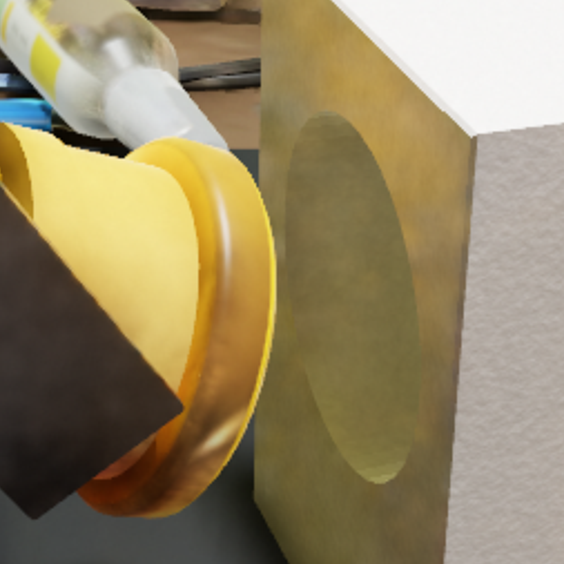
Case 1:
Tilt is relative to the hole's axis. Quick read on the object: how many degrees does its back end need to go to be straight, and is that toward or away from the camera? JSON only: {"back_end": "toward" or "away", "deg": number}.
{"back_end": "away", "deg": 15}

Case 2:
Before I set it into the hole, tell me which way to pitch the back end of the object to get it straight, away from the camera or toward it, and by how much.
Away from the camera by 15°

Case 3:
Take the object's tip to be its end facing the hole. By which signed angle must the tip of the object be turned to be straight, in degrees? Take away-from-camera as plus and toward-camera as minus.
-15°

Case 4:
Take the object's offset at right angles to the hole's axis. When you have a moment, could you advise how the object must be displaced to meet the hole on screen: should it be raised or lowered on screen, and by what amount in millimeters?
Raised, 1.2 mm

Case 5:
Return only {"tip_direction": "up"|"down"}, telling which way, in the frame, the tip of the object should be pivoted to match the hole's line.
{"tip_direction": "up"}

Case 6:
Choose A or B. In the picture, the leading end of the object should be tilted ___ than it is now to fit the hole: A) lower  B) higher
B

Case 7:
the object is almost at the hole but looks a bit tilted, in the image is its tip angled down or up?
its tip is angled down.
